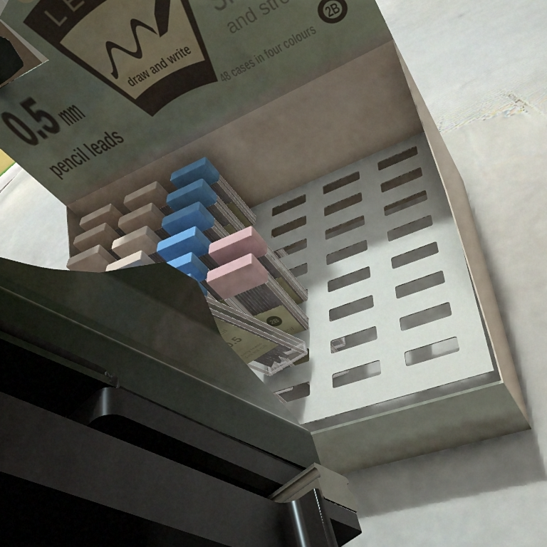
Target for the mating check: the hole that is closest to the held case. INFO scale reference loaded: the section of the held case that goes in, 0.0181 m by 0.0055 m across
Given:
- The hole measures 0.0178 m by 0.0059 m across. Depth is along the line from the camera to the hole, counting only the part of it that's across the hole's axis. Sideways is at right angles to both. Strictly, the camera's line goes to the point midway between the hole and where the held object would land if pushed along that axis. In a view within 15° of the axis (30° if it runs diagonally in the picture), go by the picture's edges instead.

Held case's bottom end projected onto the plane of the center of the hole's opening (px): [292, 363]
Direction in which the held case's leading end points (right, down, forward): [0.64, 0.35, 0.68]
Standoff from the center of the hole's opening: 3.2 mm
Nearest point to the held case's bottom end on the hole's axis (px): [283, 356]

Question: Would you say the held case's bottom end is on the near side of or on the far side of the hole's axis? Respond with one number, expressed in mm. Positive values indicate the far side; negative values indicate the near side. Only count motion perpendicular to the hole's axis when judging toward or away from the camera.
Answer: -2.4

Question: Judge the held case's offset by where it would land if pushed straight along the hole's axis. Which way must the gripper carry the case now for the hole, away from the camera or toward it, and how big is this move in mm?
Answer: Away from the camera, 2.4 mm.

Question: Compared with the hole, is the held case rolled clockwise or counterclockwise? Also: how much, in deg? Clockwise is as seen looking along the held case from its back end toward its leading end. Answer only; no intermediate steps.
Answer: 6.5° counterclockwise
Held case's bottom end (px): [287, 359]
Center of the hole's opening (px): [287, 361]
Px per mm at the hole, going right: 2.8
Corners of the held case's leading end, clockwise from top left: [267, 363], [305, 340], [309, 354], [270, 377]

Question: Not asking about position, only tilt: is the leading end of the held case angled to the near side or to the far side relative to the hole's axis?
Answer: Far side

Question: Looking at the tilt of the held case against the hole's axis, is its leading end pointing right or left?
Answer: Right

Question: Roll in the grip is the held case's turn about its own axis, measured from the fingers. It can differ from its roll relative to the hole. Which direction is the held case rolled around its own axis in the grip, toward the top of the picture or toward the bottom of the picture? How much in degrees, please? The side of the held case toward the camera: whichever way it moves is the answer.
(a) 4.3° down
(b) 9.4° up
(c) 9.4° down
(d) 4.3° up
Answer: c
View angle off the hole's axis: 44.7°
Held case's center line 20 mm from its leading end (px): [250, 343]
